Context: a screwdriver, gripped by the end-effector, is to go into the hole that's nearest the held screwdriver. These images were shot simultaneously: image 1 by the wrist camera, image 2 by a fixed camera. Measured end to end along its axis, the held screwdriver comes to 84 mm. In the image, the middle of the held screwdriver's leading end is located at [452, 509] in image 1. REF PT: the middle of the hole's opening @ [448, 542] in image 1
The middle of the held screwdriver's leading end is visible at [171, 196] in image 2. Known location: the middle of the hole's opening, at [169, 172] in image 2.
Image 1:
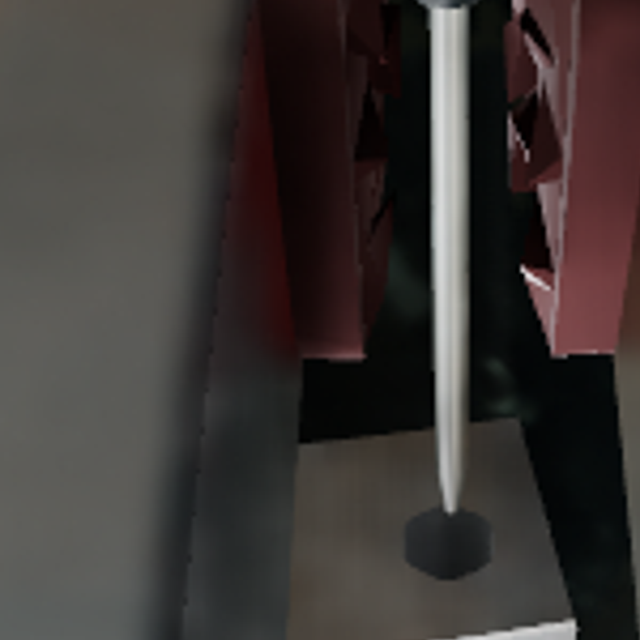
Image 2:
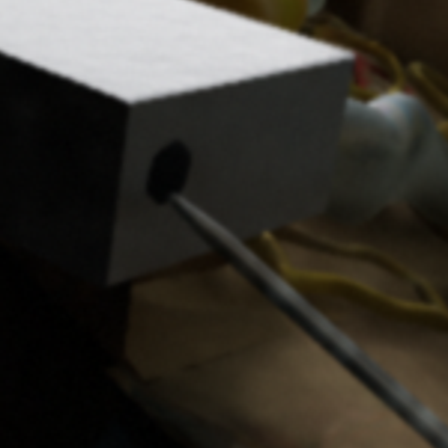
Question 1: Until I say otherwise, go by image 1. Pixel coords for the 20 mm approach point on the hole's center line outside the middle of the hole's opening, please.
[448, 316]
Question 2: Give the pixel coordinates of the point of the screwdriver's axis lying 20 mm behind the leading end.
[449, 210]
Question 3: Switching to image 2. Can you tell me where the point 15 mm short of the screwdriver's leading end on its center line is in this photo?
[301, 312]
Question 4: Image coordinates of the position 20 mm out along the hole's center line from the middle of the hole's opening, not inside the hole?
[375, 259]
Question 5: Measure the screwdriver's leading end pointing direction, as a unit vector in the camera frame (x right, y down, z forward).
[-0.66, -0.61, 0.43]
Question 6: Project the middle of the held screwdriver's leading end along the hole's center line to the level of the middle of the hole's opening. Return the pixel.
[162, 192]
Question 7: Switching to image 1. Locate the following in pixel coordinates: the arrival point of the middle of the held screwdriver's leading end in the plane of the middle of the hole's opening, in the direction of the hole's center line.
[452, 518]
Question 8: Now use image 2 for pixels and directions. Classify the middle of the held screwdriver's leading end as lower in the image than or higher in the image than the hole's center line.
Lower
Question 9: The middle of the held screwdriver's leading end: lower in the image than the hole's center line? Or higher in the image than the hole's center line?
Lower
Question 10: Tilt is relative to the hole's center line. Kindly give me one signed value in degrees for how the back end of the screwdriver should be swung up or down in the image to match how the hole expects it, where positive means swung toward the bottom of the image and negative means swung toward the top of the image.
-16°
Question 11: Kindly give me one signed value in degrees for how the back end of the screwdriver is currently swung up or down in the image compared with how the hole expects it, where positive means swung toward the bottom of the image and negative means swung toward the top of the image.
+16°
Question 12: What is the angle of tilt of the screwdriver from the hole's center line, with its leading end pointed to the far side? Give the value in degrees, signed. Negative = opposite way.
-5
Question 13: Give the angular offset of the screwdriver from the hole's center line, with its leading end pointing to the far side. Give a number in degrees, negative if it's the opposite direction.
-5
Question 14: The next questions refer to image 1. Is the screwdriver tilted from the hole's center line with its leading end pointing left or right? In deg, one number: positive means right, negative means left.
1
